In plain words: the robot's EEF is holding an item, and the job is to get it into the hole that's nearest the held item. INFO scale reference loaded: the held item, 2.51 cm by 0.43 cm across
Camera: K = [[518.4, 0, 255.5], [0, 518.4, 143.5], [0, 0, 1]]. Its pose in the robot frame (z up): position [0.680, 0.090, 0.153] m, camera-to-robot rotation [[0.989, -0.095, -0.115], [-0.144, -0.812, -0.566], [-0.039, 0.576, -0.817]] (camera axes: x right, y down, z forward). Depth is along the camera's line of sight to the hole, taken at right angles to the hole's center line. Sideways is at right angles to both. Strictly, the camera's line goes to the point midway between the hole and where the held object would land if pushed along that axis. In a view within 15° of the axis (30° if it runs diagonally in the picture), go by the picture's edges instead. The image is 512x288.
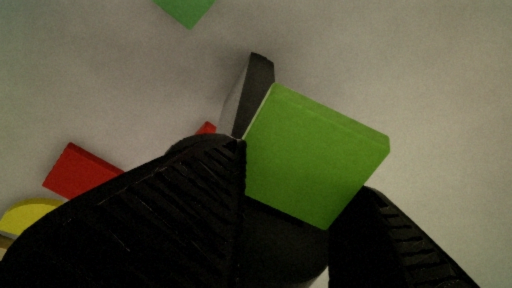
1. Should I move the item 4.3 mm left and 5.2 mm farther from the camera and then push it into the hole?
Not yet. Tilt the item's back end 5° farther from the camera, pivoting on its leading end. Turn it 5° counterclockwise, as seen from its back end. Then make that move, and slide it straight in.
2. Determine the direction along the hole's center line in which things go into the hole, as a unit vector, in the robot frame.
[-0.58, -0.82, 0.00]
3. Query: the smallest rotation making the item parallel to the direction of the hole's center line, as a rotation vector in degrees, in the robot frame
[-3, 2, -3]
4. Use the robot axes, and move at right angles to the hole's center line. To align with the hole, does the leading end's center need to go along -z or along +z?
-z
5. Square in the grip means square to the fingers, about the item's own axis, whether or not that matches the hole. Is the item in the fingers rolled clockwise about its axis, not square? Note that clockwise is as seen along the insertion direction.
Yes
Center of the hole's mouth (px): [252, 198]
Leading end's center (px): [274, 201]
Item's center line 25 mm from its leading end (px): [332, 116]
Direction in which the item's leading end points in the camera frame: [-0.41, 0.69, 0.60]
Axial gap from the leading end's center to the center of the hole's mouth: 6.8 mm
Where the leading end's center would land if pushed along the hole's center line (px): [260, 221]
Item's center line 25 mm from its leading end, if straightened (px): [337, 113]
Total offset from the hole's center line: 6.8 mm
